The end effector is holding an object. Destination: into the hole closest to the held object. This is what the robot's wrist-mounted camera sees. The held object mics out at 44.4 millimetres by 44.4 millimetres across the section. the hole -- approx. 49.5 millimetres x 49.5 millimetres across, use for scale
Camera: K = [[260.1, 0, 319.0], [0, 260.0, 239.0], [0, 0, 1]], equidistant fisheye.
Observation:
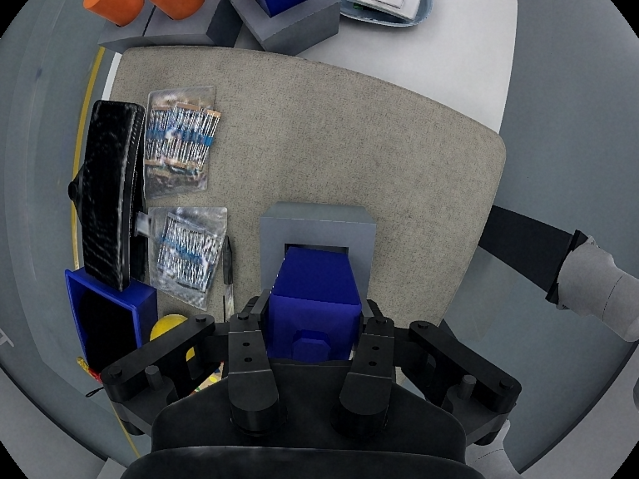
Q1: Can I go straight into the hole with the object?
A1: No. Roll the object 4° counterclockwise, as seen from its back end. Then slide it straight in.

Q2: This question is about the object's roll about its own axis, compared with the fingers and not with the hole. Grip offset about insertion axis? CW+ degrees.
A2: +6°

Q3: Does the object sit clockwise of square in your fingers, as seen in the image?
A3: Yes
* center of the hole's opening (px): (314, 274)
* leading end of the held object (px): (314, 276)
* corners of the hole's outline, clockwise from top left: (284, 242), (349, 246), (343, 302), (283, 299)
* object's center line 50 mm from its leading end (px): (312, 310)
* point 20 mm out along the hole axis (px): (313, 286)
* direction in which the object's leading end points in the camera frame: [0.01, -0.26, 0.96]
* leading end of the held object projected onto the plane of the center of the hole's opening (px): (314, 273)
